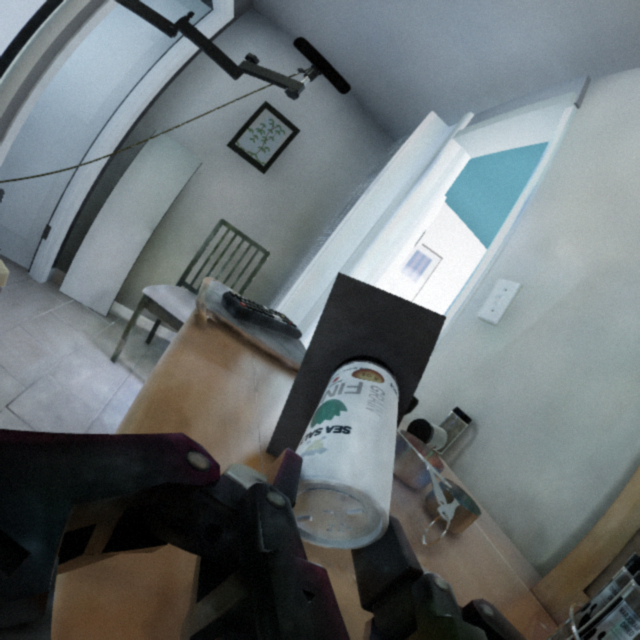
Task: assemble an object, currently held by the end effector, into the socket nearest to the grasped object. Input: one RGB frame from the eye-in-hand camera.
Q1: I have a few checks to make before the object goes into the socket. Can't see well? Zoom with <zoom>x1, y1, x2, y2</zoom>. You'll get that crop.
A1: <zoom>180, 270, 480, 570</zoom>
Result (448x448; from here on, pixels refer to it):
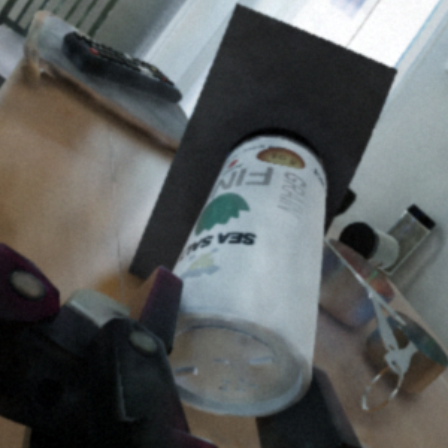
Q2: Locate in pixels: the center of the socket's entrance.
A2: (273, 178)
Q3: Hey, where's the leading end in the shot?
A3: (273, 183)
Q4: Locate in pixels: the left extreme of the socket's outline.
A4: (221, 177)
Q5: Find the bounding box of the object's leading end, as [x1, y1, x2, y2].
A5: [221, 134, 327, 227]
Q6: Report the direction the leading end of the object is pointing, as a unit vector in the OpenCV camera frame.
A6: [0.24, -0.29, 0.93]
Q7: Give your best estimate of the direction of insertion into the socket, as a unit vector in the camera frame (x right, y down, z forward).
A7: [0.13, 0.00, 0.99]
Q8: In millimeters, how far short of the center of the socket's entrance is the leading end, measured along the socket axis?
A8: Hard to tell when looking along the axis: roughly 2 to 22 mm. A side view would help.
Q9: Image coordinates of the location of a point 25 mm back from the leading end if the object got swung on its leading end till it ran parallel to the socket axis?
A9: (273, 200)
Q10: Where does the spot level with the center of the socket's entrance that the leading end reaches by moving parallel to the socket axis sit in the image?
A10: (273, 177)
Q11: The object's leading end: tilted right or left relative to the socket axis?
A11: Right
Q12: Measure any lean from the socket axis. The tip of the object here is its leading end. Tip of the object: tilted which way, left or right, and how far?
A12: 7° to the right
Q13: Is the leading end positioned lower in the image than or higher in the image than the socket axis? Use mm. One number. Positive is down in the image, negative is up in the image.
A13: -0.6
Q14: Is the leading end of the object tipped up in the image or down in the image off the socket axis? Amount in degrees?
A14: 16 degrees up
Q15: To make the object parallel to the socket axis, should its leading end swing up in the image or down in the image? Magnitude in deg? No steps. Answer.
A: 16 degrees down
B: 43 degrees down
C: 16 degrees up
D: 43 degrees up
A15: A
